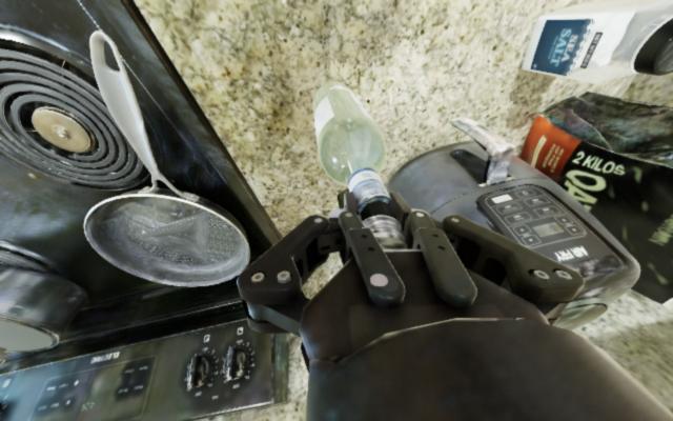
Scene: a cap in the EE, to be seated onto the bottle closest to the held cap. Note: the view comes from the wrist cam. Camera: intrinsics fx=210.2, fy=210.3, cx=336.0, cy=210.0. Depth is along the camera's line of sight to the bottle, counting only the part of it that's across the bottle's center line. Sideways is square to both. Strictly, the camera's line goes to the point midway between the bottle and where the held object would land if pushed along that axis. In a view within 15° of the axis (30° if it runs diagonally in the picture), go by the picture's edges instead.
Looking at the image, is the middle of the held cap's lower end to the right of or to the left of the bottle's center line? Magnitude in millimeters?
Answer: left, 2.9 mm
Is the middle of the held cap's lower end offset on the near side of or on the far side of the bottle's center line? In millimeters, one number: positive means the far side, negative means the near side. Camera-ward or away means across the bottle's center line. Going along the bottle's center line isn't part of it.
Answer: -4.7
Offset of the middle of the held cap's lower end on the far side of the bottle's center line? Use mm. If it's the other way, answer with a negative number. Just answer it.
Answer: -4.7
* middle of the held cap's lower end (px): (378, 230)
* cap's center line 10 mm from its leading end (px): (380, 242)
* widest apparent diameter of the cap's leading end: 45 px
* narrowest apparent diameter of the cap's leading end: 30 px
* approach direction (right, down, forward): [-0.12, -0.65, 0.75]
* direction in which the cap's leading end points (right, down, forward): [-0.01, -0.66, 0.75]
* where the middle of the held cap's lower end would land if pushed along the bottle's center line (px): (375, 223)
